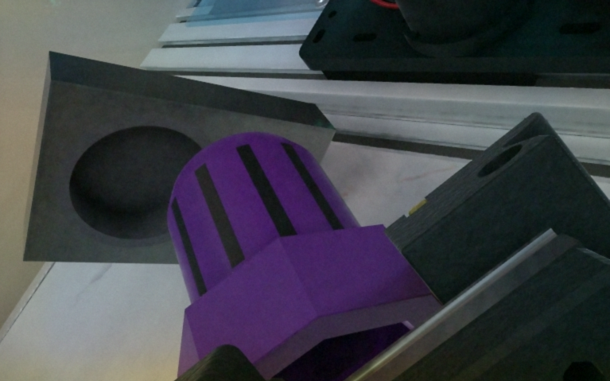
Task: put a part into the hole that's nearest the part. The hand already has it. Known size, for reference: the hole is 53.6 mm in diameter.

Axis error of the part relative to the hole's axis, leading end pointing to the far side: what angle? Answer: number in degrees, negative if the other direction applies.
-3
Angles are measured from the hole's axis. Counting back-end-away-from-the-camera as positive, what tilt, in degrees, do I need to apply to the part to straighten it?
-3 degrees
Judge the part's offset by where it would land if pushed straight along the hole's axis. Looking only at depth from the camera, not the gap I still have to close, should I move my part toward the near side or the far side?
Toward the far side.
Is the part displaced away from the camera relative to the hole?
No
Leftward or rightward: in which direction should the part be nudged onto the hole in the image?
Leftward
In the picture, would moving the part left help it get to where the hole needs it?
Yes
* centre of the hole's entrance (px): (144, 186)
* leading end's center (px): (242, 190)
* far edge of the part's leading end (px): (254, 236)
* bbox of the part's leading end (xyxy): [170, 130, 308, 242]
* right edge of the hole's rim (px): (210, 163)
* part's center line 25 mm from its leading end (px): (267, 242)
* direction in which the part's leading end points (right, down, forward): [-0.37, -0.62, 0.69]
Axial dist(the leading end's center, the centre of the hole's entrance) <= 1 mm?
no
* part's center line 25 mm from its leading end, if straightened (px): (266, 239)
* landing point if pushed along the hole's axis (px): (212, 129)
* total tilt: 3 degrees
